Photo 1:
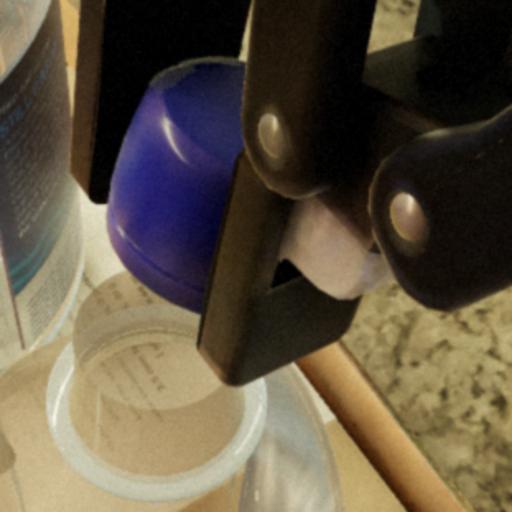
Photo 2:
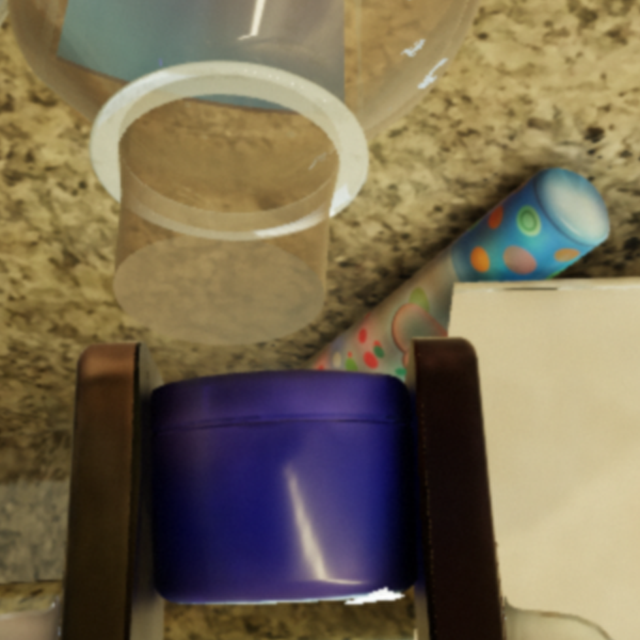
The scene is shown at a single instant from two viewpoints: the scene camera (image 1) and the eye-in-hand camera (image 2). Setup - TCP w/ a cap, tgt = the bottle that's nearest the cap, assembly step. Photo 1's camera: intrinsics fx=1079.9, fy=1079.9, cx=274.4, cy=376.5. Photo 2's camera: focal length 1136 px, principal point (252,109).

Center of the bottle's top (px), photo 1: (158,334)
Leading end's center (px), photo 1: (209,246)
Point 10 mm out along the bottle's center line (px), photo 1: (158,294)
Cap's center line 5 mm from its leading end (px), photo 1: (220,218)
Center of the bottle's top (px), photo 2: (218,294)
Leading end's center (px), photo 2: (277,388)
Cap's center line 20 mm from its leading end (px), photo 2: (285,579)
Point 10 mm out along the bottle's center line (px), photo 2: (212,378)
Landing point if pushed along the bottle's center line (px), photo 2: (278,348)
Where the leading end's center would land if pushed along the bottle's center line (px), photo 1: (207,267)
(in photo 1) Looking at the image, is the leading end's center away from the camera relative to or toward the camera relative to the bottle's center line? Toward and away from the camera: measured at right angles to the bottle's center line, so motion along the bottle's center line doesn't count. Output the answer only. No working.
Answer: Away
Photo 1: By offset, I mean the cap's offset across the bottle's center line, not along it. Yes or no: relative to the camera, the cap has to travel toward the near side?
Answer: Yes
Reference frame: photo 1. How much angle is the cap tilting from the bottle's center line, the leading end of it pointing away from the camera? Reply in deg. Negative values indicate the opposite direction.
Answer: -14
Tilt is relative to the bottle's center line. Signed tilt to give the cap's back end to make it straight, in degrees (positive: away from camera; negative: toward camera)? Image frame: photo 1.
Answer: -14°
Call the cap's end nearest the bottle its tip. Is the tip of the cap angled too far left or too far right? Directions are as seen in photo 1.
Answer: Too far left
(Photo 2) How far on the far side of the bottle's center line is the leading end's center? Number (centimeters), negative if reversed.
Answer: 1.12
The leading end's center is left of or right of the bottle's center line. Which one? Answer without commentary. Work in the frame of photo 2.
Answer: Right
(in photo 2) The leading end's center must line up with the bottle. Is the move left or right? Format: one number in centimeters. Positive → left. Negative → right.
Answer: 0.71
